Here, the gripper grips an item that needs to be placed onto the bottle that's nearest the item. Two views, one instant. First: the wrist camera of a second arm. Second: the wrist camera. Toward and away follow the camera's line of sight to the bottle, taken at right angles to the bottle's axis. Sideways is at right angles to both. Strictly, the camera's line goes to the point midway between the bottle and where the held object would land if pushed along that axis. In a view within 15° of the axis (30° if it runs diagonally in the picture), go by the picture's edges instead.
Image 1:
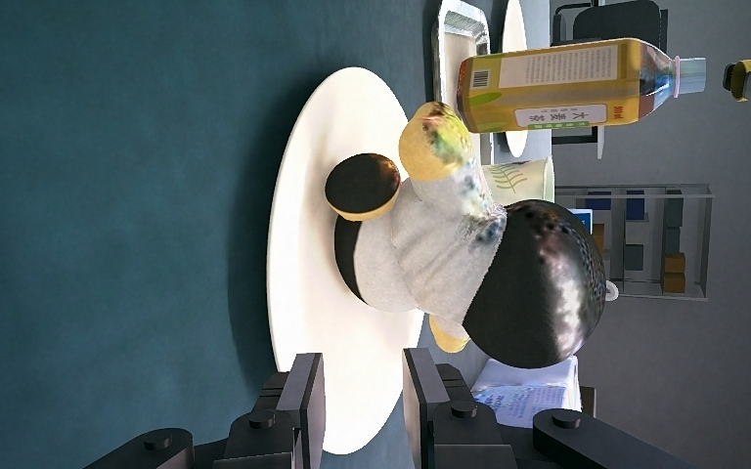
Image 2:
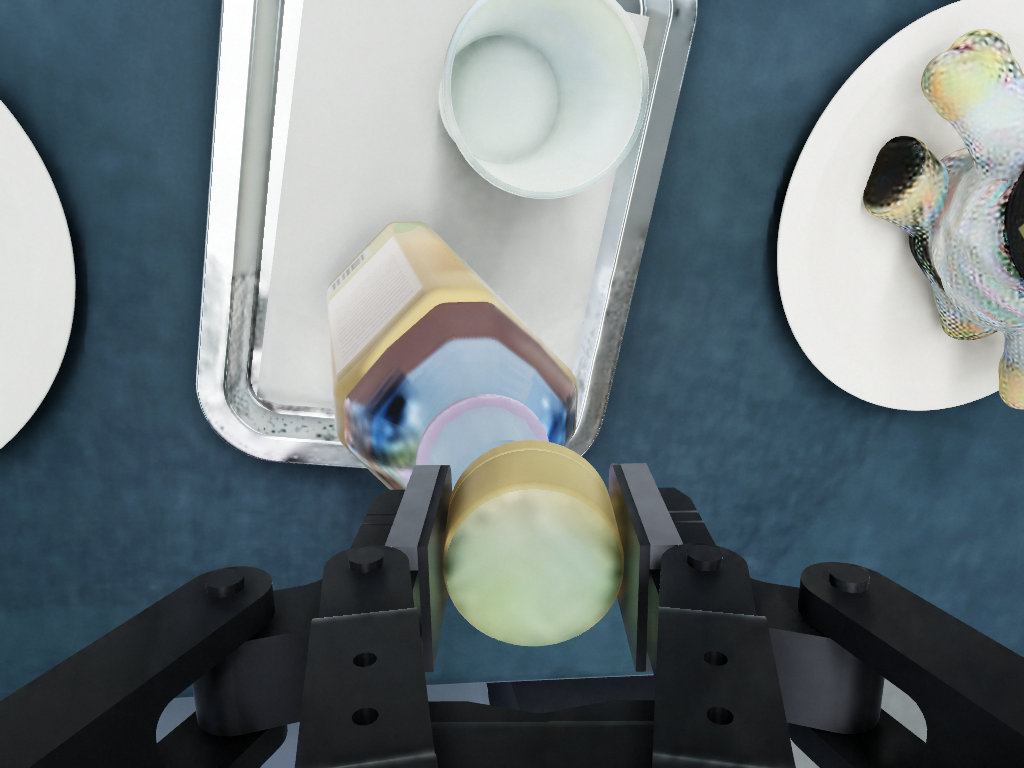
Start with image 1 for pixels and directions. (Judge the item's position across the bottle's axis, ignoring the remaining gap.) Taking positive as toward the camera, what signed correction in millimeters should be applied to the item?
+1 mm
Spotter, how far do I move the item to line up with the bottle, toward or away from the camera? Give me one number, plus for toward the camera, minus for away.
+1 mm
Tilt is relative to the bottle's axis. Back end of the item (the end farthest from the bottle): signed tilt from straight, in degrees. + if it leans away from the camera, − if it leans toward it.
13°
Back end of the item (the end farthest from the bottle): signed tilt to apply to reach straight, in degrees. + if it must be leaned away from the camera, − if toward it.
-13°
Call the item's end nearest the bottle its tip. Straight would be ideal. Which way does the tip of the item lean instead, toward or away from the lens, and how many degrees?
Toward the lens, 13°
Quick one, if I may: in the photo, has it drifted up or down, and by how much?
Down, 8 mm
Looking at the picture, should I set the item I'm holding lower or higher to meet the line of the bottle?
higher
